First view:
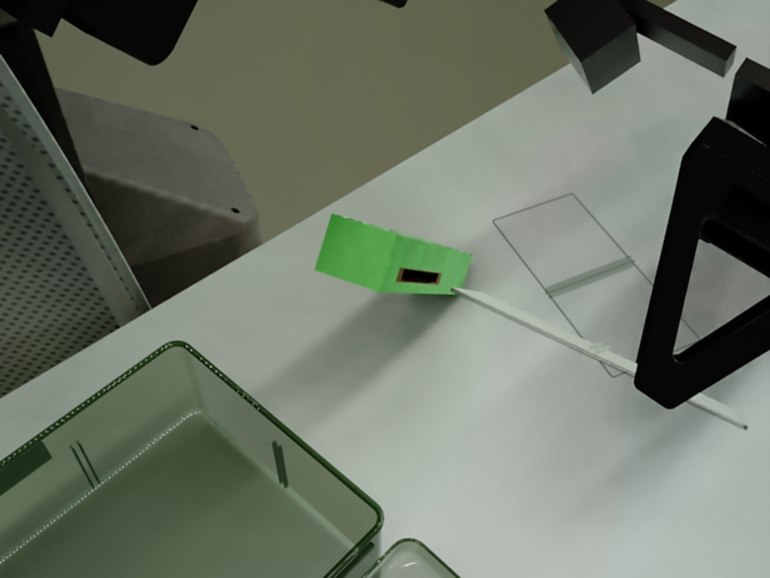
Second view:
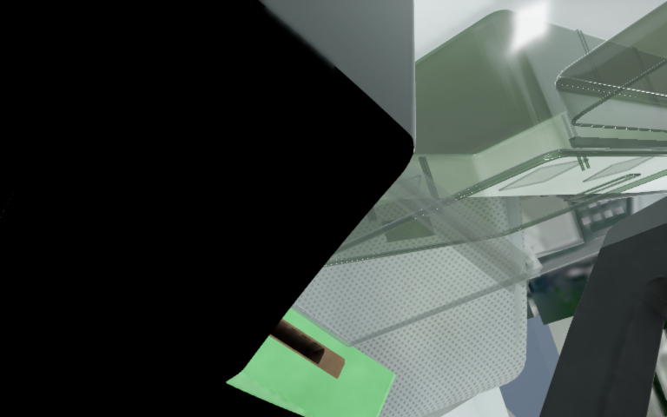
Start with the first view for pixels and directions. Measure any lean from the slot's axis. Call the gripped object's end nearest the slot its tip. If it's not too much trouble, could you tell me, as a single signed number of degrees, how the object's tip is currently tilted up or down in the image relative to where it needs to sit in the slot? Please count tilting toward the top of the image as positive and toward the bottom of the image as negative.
+7°

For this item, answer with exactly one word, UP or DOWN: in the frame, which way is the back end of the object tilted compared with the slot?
DOWN

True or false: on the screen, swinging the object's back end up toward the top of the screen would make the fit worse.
False

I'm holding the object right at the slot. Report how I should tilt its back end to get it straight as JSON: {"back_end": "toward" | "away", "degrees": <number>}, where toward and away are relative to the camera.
{"back_end": "away", "degrees": 3}

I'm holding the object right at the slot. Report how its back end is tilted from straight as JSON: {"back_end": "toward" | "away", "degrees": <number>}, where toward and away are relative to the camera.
{"back_end": "toward", "degrees": 3}

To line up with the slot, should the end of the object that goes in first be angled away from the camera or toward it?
toward
